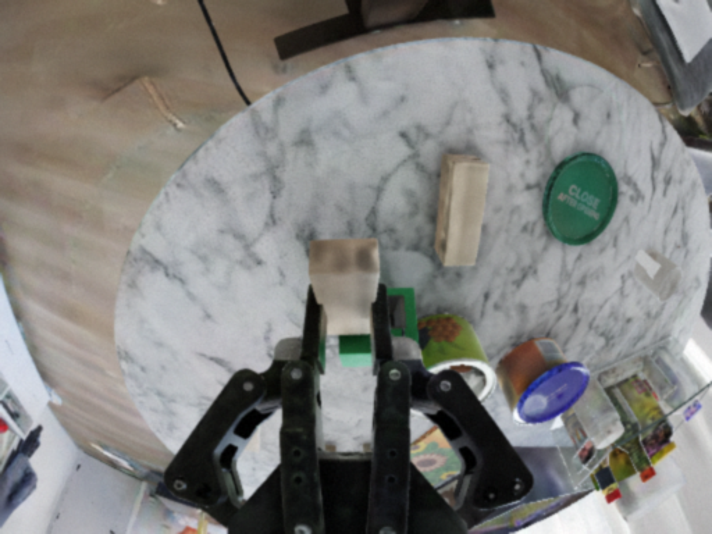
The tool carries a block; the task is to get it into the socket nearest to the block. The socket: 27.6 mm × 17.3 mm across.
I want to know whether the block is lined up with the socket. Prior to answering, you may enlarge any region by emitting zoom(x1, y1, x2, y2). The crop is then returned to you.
zoom(250, 220, 430, 400)
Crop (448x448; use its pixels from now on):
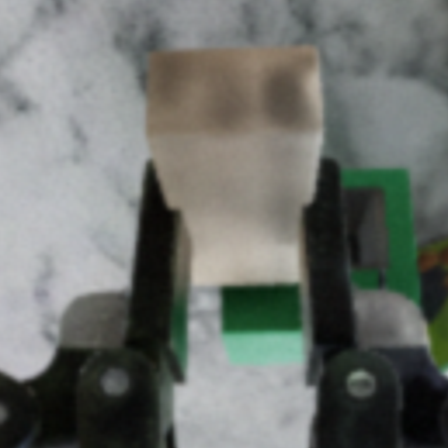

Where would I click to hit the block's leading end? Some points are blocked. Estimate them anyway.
(245, 255)

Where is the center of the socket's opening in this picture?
(317, 229)

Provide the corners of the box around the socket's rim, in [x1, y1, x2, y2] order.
[258, 193, 378, 266]

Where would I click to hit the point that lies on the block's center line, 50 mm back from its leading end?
(238, 163)

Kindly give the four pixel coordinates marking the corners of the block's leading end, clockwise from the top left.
(191, 227), (298, 224), (301, 283), (191, 286)

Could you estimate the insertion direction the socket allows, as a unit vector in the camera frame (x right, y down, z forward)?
[0.00, 0.44, 0.90]

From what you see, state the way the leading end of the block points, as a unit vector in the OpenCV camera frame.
[0.00, 0.48, 0.88]

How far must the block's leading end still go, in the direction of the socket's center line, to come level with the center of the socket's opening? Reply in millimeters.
Unclear from this far: probably 0 to 13 mm. A closer look would help.

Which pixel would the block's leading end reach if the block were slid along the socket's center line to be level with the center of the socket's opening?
(245, 256)

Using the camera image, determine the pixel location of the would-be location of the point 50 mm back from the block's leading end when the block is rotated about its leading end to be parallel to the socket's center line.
(238, 176)

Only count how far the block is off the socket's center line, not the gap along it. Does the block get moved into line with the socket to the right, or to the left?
right

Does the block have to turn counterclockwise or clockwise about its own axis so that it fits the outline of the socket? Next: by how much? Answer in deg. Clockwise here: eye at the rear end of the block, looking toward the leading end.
Clockwise, 1 degree

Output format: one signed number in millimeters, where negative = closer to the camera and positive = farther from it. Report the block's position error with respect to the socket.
-8

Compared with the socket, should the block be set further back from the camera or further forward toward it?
Further back

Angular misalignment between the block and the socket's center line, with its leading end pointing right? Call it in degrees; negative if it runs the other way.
0

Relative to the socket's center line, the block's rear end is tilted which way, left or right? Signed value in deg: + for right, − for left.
0

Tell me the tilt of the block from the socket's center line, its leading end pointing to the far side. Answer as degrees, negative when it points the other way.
-3

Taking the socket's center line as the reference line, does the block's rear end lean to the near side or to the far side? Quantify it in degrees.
Far side, 3 degrees
